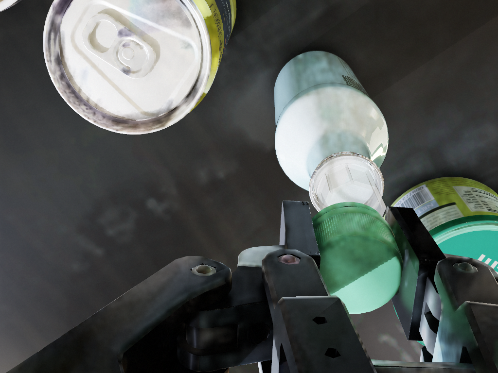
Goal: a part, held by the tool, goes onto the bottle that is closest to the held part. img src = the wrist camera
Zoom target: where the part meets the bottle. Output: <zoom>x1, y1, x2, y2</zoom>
<zoom>240, 140, 410, 310</zoom>
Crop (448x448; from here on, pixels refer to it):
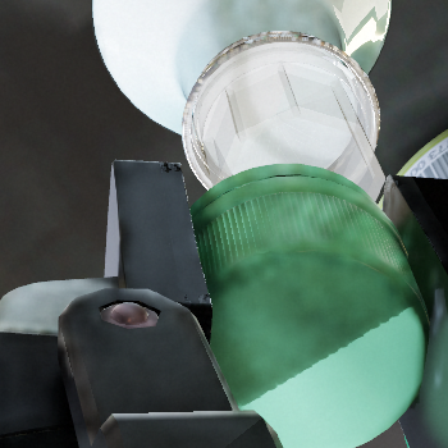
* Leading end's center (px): (280,265)
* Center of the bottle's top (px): (299,184)
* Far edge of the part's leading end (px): (308,358)
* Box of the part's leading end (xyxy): [166, 161, 395, 362]
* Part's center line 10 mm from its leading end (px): (293,312)
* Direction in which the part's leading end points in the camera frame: [0.02, -0.40, 0.92]
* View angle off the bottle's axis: 27°
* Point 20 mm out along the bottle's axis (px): (324,262)
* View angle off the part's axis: 30°
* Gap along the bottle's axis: 22 mm
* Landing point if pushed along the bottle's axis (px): (257,178)
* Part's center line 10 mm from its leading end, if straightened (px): (293,311)
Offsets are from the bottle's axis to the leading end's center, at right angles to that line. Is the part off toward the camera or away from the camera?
toward the camera
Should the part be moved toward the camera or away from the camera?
away from the camera
